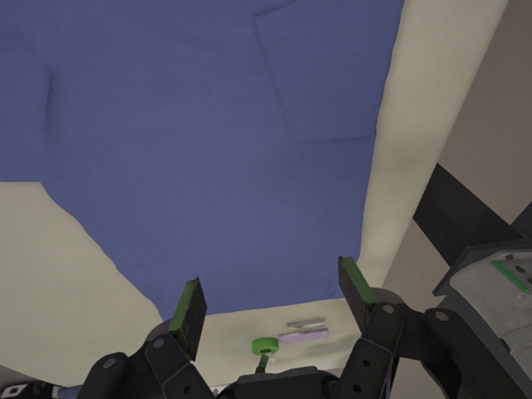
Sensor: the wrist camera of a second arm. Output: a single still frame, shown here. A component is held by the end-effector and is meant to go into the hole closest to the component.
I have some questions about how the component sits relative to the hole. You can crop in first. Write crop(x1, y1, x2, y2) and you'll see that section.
crop(220, 299, 320, 399)
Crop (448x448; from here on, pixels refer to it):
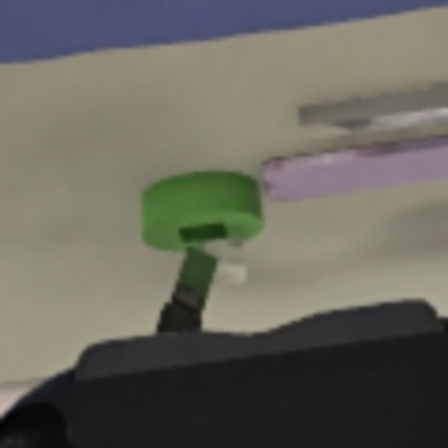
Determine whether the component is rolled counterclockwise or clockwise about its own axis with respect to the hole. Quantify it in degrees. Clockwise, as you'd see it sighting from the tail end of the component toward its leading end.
Hard to tell from this view: probably between 35 degrees clockwise and 6 degrees counterclockwise. A closer look or another angle would help.
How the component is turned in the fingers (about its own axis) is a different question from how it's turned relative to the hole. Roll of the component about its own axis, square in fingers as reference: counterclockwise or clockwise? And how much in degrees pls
Unclear from this view: somewhere between 21 degrees clockwise and 21 degrees counterclockwise. A closer look or another angle would help.
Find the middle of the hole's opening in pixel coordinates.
(203, 232)
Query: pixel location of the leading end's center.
(222, 245)
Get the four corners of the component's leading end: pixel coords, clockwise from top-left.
(203, 242), (241, 237), (241, 249), (203, 254)
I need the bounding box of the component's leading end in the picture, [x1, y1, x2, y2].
[203, 237, 241, 254]
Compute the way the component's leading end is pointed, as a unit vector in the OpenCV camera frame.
[-0.11, -0.66, 0.74]
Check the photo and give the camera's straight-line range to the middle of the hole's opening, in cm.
91.2 cm
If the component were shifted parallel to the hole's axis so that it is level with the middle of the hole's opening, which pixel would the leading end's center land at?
(221, 233)
